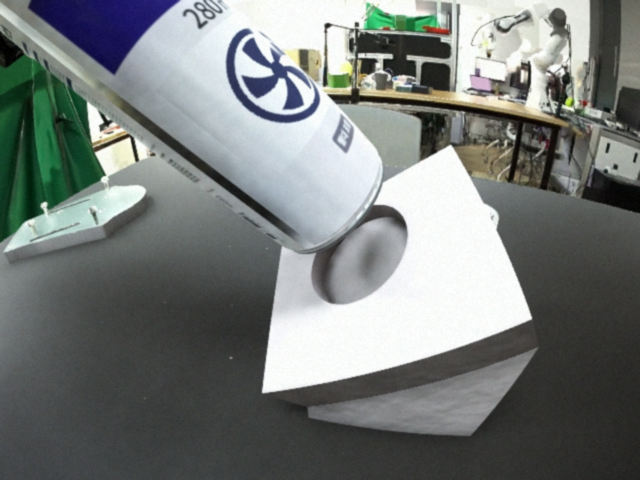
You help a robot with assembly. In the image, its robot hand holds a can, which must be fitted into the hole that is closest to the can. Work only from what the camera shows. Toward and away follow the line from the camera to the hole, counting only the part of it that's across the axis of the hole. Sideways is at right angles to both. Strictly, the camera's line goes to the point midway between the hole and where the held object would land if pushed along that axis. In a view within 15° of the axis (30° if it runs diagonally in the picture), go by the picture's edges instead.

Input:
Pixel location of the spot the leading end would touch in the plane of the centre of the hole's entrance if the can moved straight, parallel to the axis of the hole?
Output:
(371, 239)
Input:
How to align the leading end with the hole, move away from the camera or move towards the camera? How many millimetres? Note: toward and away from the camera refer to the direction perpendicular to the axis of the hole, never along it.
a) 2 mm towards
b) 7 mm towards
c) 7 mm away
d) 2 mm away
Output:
d
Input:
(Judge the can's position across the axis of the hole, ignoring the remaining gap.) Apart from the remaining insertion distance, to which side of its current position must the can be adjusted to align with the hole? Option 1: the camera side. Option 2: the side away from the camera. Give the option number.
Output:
2
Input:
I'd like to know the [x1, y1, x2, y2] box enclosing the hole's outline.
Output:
[311, 204, 407, 304]
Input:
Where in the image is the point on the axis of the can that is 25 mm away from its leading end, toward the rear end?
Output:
(292, 164)
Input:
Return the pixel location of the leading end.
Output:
(331, 199)
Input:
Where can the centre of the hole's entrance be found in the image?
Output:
(355, 251)
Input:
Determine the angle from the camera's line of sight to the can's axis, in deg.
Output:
60.5
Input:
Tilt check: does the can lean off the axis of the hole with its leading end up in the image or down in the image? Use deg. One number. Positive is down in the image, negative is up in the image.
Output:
-2.2
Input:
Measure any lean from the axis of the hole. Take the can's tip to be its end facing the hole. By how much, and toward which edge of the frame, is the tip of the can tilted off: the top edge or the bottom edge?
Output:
2.2° toward the top edge
